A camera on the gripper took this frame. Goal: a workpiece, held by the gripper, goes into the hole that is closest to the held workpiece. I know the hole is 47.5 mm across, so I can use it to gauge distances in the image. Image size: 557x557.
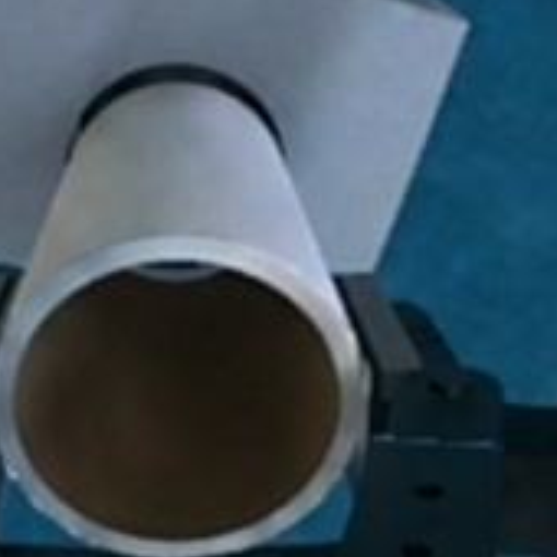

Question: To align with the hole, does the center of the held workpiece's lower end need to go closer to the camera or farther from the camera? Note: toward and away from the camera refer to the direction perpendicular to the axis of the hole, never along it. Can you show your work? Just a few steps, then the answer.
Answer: Leading end at [175, 191], hole at [175, 170]
Gap along the axis ≈ 4.7 mm
Pushed straight in, it lands at [175, 183]
Its miss has a component of 13.6 px farther from the camera
Scale that way ≈ 4.34 px/mm
Offset = 13.6 / 4.34 = 3.1 mm
Answer: Closer

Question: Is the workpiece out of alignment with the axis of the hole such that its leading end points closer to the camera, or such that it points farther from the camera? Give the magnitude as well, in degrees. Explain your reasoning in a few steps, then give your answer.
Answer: Leading end at [175, 191]
50 mm back along its center line: [176, 276]
If it were straight, that would be at [176, 301]
The difference has a component of 23.9 px closer to the camera
At about 5.36 px/mm, that's 23.9 / 5.36 = 4.5 mm
Its rear end leans asin(4.5 / 50) = 5° that way, so its leading end points farther from the camera
Answer: Farther, 5°
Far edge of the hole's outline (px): [175, 269]
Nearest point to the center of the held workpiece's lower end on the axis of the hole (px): [175, 177]
